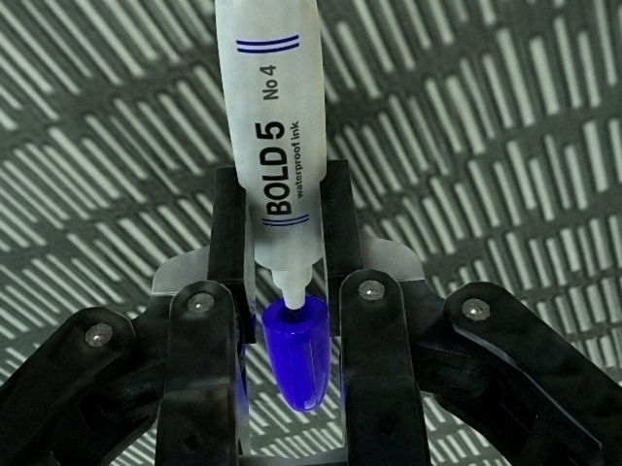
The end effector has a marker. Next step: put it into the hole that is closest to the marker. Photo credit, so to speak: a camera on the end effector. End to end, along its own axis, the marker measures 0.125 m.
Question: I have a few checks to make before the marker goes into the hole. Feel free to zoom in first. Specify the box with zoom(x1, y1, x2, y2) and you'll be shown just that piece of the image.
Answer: zoom(200, 230, 330, 360)
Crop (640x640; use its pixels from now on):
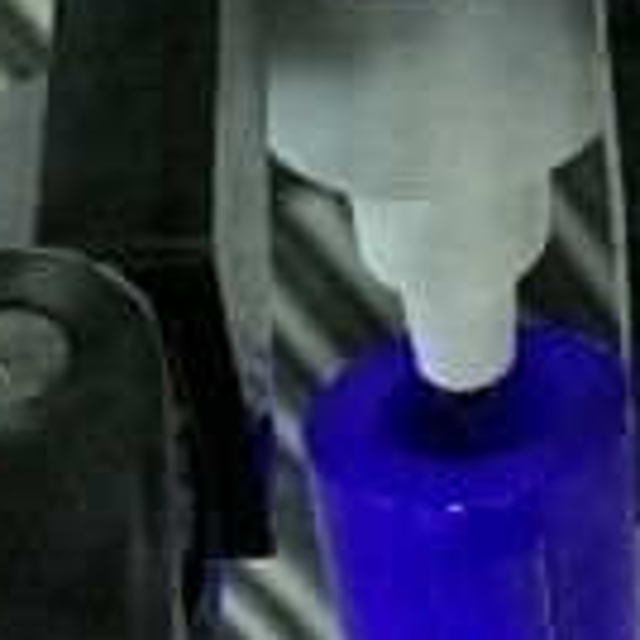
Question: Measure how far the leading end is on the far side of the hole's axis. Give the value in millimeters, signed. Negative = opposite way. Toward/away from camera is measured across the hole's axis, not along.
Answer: -3.7
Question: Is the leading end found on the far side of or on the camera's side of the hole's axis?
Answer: camera's side
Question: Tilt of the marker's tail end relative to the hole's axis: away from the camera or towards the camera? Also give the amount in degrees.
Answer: towards, 13°
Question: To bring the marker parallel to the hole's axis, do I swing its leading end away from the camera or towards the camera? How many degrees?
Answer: towards, 13°
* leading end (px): (471,415)
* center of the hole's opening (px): (469,412)
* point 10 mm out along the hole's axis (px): (457,309)
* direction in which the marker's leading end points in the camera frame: [0.03, 0.57, 0.82]
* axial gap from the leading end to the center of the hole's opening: 3.9 mm
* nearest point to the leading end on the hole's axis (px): (465,373)
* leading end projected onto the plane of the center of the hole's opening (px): (476,454)
